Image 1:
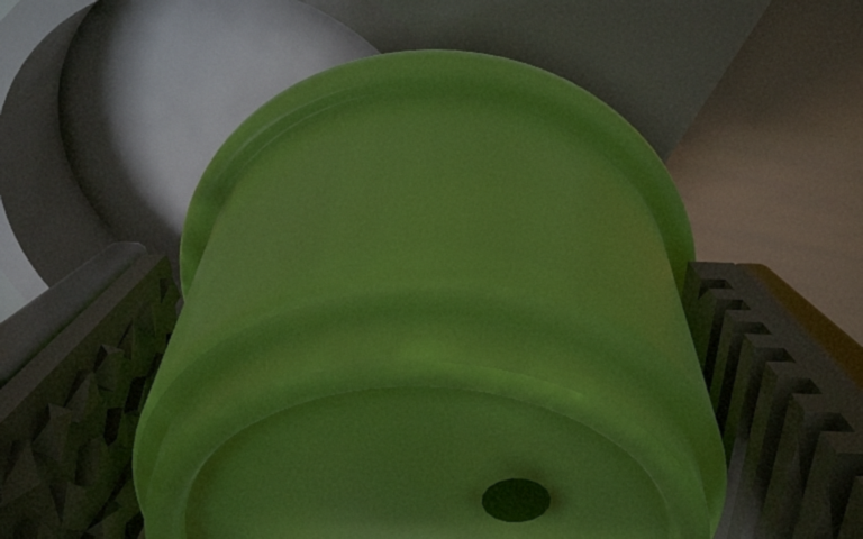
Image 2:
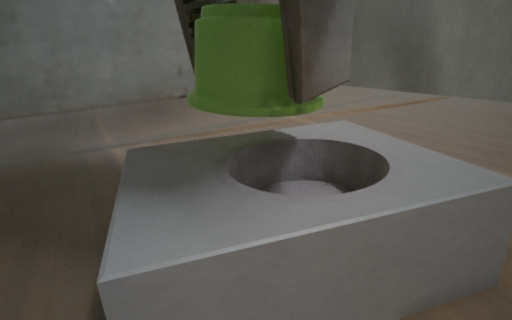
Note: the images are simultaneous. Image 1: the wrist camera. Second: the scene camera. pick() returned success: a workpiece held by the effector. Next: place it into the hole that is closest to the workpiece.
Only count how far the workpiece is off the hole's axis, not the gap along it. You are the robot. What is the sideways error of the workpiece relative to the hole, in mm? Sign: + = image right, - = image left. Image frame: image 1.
+23 mm
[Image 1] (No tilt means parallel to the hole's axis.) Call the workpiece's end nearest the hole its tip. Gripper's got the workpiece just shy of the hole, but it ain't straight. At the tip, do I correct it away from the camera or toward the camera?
Away
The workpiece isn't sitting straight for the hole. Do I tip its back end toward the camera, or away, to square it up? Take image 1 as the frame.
Toward
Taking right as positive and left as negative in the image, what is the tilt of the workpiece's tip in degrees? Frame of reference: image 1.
4°
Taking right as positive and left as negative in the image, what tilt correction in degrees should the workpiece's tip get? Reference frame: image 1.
-4°
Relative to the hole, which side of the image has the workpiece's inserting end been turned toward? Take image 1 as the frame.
Right
